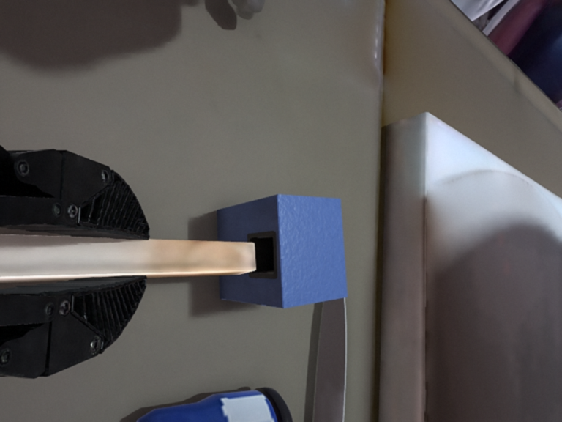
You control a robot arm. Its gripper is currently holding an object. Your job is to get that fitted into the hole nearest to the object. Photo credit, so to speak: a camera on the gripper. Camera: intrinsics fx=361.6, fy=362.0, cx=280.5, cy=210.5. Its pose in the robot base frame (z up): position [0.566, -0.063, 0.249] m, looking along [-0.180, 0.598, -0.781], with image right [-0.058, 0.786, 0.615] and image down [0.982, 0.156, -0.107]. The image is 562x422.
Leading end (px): [247, 258]
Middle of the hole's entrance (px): [261, 255]
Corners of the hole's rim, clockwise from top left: [249, 237], [272, 235], [274, 274], [251, 273]
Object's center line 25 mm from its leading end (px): [212, 258]
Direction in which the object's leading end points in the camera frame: [0.79, 0.08, 0.61]
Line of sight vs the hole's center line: 55 deg
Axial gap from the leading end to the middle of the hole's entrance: 6.3 mm
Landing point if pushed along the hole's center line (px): [256, 258]
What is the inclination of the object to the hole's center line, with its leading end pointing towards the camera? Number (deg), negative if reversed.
0
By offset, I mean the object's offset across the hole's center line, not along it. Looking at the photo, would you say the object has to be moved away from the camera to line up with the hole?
No
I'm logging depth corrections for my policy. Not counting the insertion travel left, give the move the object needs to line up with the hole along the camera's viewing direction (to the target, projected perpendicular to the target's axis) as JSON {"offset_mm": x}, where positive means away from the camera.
{"offset_mm": -6.5}
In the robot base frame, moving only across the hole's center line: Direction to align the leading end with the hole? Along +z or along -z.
+z
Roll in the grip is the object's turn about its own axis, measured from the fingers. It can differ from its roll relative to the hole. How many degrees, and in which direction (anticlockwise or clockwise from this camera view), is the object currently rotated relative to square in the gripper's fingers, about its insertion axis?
10°, anticlockwise
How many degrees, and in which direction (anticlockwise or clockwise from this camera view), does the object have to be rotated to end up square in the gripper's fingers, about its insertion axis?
10°, clockwise
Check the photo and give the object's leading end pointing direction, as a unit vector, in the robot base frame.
[-0.07, 1.00, 0.00]
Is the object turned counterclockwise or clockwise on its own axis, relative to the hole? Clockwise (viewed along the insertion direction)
Counterclockwise
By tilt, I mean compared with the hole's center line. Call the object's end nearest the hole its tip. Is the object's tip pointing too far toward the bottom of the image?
Yes
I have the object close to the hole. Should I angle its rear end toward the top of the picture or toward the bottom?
Bottom
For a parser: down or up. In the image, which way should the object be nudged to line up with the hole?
up
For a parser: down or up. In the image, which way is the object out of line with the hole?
down
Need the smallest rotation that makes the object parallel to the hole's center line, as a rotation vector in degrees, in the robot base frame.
[0, 0, 3]
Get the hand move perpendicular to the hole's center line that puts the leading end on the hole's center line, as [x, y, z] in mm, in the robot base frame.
[-1.9, -0.2, 6.5]
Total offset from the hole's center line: 6.8 mm
